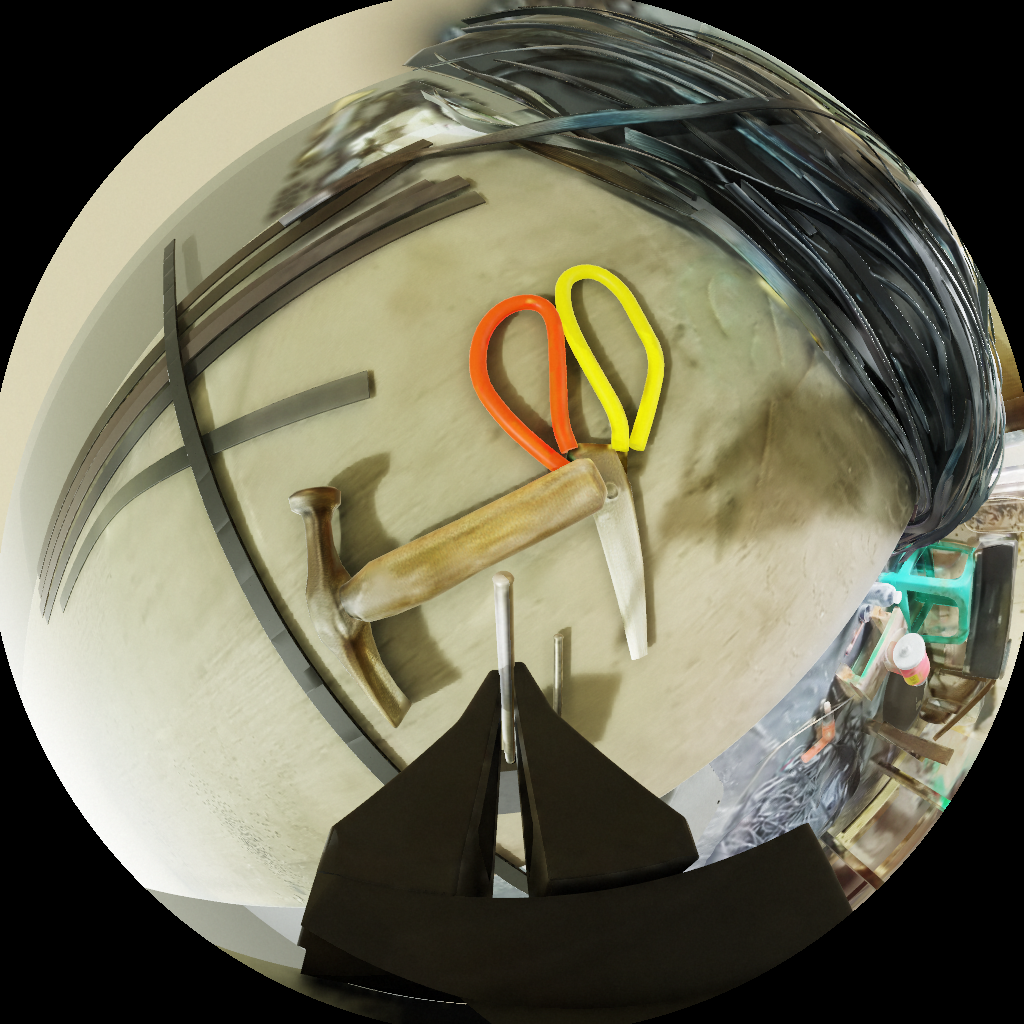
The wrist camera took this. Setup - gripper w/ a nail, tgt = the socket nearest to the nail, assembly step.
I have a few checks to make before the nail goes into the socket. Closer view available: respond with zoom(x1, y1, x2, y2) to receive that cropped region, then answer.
zoom(440, 680, 590, 830)
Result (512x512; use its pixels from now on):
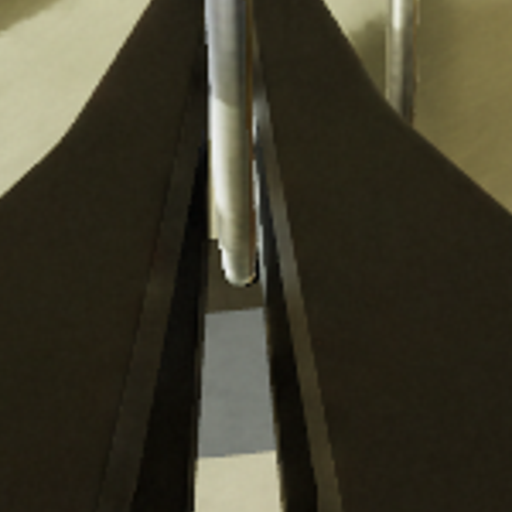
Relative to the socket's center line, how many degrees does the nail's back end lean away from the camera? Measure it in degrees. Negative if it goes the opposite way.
-15
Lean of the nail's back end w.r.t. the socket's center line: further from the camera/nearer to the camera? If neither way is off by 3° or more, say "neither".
nearer
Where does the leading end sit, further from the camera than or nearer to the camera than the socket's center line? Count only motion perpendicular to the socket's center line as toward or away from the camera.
nearer
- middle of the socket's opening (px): (242, 271)
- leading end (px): (240, 273)
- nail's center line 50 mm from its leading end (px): (230, 39)
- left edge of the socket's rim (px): (221, 271)
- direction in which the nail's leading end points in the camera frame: [0.02, 0.91, 0.42]
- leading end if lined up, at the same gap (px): (240, 219)
